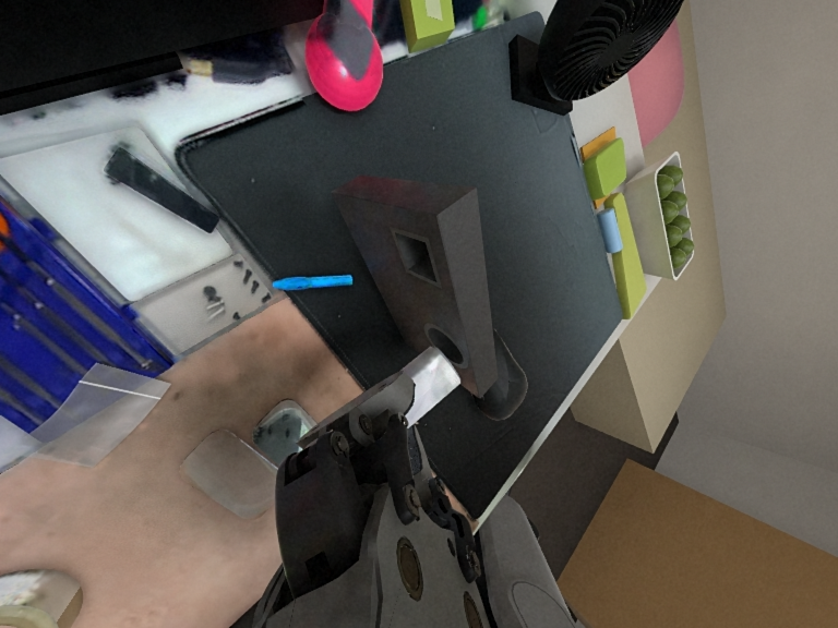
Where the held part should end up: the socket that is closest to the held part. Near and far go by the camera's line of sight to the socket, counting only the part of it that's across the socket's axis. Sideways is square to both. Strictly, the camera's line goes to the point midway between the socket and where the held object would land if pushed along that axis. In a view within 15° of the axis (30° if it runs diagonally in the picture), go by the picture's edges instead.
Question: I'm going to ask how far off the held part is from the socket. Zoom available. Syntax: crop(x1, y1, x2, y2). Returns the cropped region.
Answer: crop(390, 300, 500, 410)
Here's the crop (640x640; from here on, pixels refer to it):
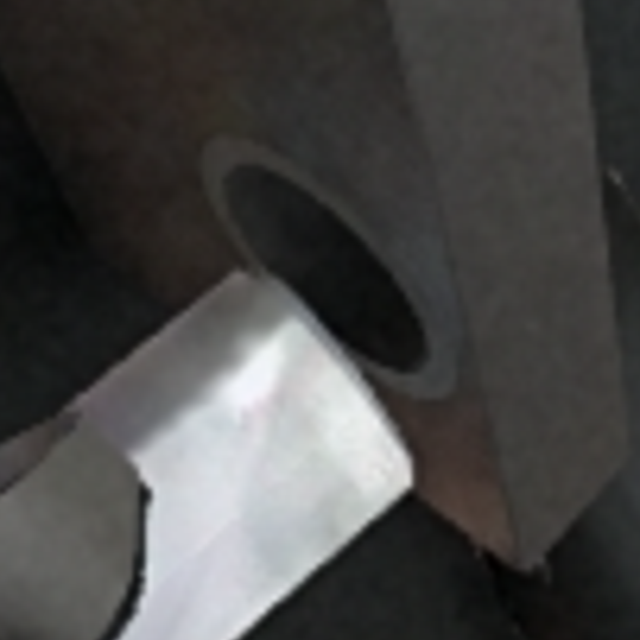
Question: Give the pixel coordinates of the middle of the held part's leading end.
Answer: (335, 361)
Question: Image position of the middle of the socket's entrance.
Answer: (321, 269)
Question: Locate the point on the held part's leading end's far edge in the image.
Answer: (321, 373)
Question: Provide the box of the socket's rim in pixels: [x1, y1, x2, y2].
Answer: [222, 161, 429, 374]
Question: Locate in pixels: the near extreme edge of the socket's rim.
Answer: (355, 231)
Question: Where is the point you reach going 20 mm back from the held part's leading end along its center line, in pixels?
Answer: (198, 475)
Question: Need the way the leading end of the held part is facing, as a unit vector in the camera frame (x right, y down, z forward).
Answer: [0.78, -0.60, 0.18]
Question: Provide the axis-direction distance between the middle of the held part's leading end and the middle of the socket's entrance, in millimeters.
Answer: 6.5 mm
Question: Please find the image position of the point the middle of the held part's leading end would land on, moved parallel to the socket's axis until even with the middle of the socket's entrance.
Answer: (373, 323)
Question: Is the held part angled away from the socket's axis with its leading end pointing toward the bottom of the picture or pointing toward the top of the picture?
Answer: down
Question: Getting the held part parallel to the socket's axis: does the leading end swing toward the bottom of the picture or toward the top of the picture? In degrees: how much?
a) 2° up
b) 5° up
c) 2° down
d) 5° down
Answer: b
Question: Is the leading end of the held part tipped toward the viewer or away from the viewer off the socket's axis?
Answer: toward
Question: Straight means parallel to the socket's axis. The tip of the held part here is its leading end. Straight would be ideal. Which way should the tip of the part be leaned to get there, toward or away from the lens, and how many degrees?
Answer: Away from the lens, 8°
